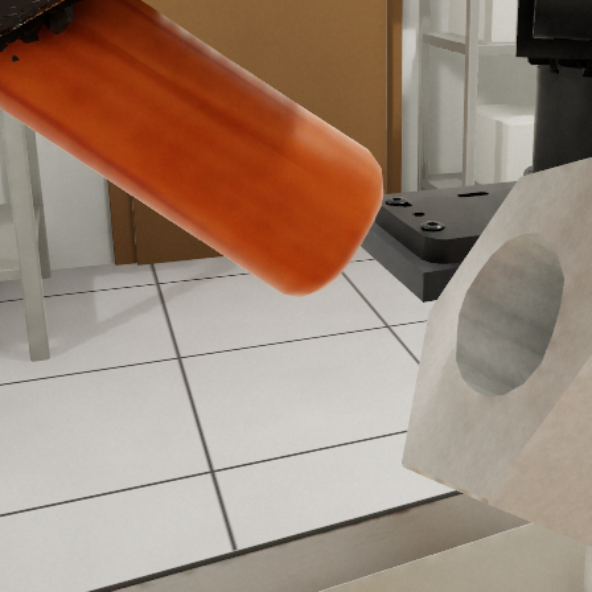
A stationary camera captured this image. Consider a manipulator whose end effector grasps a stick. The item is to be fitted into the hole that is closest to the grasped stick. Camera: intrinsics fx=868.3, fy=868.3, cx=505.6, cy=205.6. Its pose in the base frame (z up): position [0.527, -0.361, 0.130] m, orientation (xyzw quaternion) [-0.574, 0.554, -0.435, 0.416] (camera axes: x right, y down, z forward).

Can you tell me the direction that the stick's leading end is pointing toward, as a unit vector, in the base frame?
[0.18, -0.78, -0.60]

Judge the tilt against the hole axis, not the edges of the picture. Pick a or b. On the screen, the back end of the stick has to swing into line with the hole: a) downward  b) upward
a

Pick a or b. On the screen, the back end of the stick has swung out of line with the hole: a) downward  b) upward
b

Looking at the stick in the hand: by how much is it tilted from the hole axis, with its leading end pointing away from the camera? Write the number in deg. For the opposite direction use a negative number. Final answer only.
-1

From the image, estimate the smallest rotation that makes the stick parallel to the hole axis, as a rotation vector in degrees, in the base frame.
[-5, -3, 2]

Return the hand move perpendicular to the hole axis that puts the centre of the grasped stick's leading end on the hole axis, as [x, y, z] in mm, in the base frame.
[0.5, -0.1, 0.5]

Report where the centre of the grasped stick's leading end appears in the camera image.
(350, 237)

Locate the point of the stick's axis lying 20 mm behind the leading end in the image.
(207, 142)

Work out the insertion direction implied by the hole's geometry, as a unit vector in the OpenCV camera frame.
[0.80, 0.46, 0.38]

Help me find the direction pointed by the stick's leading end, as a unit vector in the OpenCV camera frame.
[0.76, 0.55, 0.34]

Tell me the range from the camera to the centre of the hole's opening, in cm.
11.6 cm

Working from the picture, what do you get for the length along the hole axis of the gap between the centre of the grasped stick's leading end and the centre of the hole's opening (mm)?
23

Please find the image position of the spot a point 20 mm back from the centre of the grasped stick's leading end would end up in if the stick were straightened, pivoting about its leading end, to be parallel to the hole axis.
(197, 158)

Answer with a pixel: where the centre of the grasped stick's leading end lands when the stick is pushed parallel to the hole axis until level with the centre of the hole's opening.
(504, 317)
